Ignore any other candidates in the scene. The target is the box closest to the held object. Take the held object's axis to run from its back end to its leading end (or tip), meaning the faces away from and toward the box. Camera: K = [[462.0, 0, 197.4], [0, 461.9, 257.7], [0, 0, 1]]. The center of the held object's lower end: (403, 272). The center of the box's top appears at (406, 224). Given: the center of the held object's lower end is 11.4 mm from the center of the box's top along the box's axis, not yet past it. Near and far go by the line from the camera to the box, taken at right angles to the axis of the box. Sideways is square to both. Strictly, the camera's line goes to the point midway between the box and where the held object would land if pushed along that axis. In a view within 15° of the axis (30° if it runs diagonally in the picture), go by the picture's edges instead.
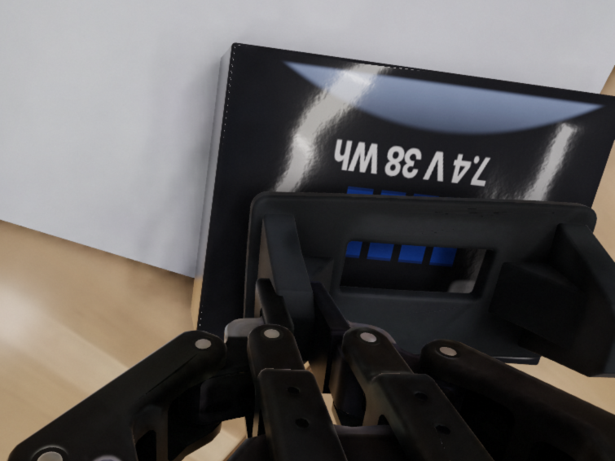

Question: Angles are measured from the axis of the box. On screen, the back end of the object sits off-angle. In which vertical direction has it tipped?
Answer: Down

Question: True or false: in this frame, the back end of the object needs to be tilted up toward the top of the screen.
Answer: True

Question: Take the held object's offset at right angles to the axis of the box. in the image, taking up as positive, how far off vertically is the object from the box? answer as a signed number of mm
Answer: -19 mm

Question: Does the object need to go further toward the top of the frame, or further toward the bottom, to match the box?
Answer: Further toward the top

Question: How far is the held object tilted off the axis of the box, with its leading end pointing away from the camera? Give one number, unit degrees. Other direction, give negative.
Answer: 2

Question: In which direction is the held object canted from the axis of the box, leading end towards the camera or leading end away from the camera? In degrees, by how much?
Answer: 2° away

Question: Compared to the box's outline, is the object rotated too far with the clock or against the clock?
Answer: against
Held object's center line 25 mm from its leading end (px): (430, 298)
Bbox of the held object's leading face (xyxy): [239, 188, 590, 348]
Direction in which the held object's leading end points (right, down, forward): [0.01, -0.37, 0.93]
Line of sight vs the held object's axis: 33°
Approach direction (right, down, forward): [-0.08, -0.27, 0.96]
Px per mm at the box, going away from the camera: 2.1
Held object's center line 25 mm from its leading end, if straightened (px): (437, 291)
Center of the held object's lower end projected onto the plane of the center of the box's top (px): (391, 264)
